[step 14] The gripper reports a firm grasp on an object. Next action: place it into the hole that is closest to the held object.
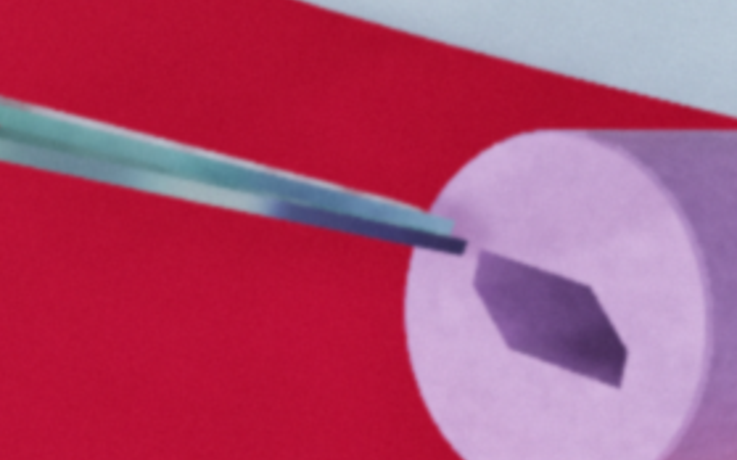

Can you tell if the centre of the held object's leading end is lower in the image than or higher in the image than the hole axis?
Higher
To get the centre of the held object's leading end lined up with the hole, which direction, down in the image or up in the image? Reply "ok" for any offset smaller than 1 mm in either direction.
Down
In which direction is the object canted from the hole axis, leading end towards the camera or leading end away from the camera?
Away
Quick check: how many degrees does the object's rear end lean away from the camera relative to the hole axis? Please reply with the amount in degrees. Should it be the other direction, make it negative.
-3.0
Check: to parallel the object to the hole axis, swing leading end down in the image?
No
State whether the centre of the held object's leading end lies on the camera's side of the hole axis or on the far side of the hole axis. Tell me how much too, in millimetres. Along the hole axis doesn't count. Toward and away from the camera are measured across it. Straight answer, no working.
Far side, 5.3 mm
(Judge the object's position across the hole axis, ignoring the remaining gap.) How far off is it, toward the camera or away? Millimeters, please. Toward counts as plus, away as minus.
-5.3 mm
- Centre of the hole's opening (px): (548, 317)
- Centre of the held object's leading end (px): (430, 228)
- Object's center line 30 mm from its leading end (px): (90, 147)
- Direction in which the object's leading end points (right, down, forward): [0.54, 0.15, 0.83]
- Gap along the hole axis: 4.4 mm
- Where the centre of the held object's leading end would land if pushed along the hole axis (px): (474, 226)
